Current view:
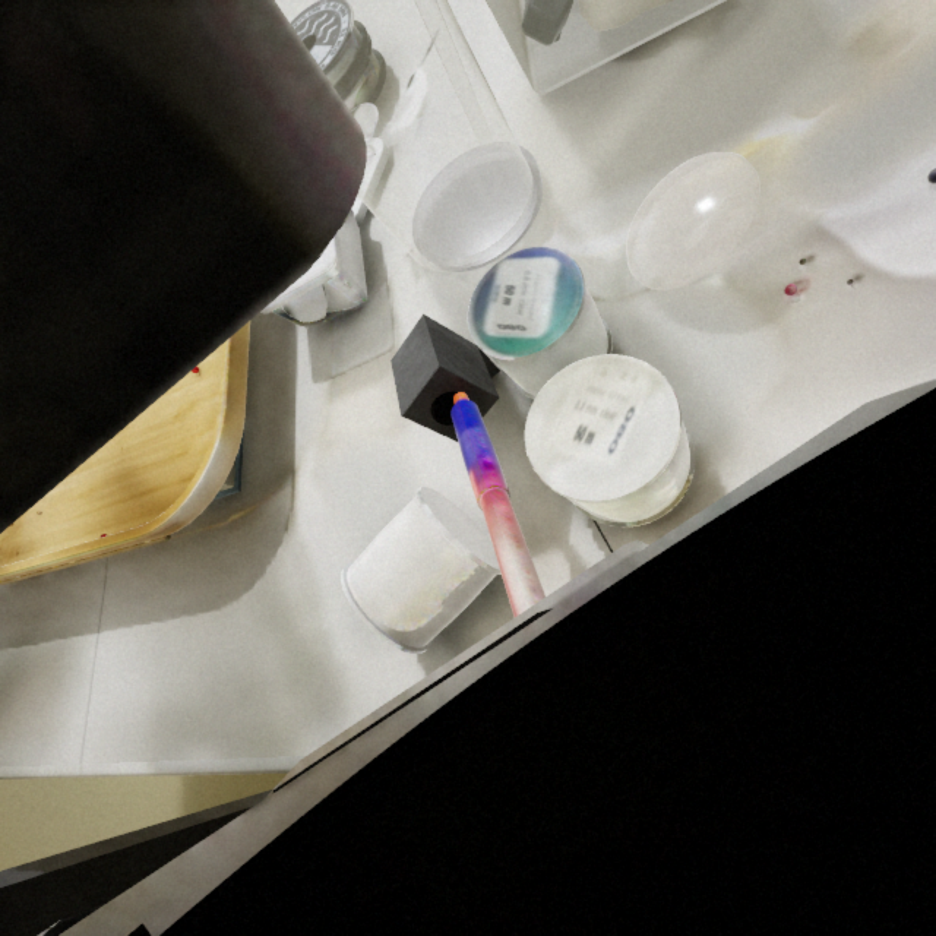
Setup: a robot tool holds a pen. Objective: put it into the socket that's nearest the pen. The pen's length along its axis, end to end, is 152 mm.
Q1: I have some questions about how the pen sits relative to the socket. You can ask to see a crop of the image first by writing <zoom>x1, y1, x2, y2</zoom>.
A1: <zoom>380, 340, 530, 490</zoom>
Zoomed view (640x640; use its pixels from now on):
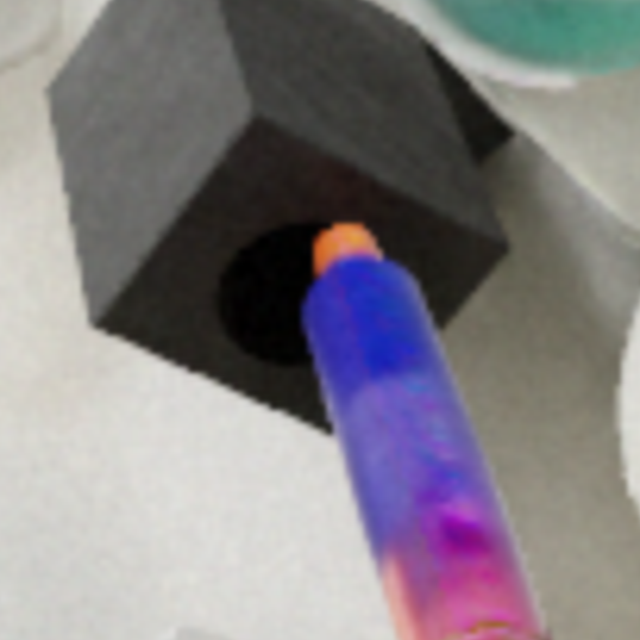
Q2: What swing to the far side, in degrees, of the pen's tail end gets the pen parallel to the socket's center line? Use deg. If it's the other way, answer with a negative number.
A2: 8.1
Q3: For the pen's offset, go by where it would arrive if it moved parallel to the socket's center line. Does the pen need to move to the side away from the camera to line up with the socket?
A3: Yes
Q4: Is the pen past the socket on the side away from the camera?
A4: No
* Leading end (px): (342, 245)
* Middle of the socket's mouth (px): (303, 295)
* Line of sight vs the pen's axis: 27.9°
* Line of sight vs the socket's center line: 36.8°
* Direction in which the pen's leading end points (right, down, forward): [-0.16, -0.55, 0.82]
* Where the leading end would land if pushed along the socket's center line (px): (336, 226)
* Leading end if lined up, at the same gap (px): (309, 314)
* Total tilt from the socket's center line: 8.1°
